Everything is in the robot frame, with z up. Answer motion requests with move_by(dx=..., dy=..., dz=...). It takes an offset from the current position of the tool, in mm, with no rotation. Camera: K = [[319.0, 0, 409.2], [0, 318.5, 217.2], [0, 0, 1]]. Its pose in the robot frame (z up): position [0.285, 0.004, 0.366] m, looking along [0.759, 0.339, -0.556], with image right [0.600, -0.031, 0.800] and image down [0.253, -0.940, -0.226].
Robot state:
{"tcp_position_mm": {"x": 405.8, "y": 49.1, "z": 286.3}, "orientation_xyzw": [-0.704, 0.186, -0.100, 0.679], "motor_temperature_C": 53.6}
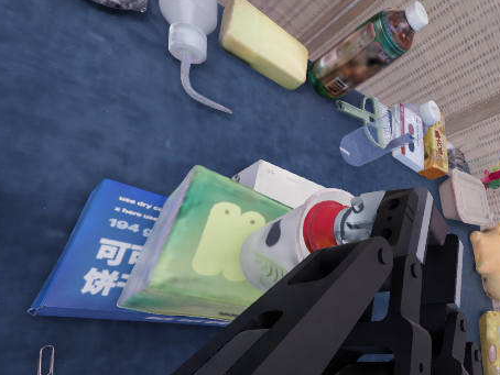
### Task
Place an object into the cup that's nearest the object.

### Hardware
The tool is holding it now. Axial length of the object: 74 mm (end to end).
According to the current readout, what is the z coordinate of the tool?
286.3
